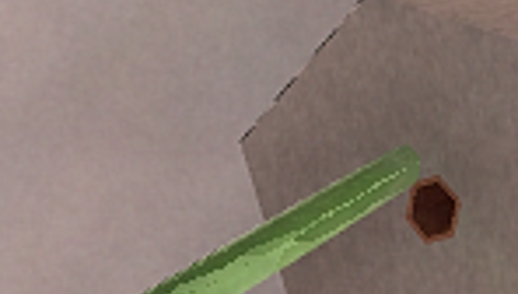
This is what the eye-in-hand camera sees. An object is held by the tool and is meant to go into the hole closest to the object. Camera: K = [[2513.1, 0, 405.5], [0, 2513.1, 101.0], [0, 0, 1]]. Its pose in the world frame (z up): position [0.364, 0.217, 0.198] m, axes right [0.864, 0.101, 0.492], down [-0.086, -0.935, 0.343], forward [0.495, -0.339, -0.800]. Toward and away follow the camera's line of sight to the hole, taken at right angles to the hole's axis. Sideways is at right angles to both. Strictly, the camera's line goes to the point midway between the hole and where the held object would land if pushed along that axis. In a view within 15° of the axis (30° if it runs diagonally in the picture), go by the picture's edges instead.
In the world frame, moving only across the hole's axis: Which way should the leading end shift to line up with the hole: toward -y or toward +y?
-y
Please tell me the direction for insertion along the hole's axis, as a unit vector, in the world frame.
[0.83, -0.06, -0.55]
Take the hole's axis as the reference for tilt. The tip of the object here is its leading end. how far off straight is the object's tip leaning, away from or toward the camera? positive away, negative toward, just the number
+6°
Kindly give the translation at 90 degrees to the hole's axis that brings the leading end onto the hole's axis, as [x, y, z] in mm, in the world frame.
[1.2, -3.7, 2.3]
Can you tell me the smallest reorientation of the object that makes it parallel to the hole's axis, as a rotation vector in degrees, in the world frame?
[1, -5, 2]
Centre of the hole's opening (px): (433, 209)
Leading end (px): (407, 164)
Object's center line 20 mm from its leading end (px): (316, 215)
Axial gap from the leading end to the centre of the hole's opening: 0.9 mm
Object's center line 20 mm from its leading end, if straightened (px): (293, 221)
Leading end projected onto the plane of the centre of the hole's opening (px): (411, 161)
